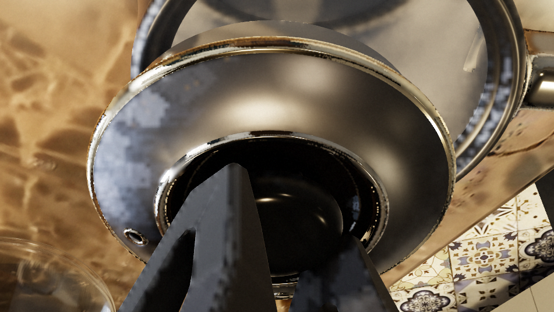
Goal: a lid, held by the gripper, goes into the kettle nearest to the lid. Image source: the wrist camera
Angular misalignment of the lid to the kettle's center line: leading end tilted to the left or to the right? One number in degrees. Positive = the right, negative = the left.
0
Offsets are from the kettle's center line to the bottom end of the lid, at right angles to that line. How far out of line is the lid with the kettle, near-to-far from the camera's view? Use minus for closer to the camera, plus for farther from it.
+6.4 mm
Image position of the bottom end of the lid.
(272, 147)
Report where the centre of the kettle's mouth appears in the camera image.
(328, 102)
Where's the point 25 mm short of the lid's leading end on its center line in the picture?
(271, 230)
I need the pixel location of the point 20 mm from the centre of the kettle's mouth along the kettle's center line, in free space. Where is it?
(333, 162)
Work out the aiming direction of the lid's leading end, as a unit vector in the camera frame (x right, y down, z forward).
[-0.01, -0.70, 0.71]
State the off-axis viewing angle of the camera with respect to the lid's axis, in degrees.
43 degrees
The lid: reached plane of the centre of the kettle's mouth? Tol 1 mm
No
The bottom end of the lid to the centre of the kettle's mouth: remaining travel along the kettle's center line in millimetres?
7.8 mm
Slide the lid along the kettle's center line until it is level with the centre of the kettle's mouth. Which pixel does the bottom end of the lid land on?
(272, 125)
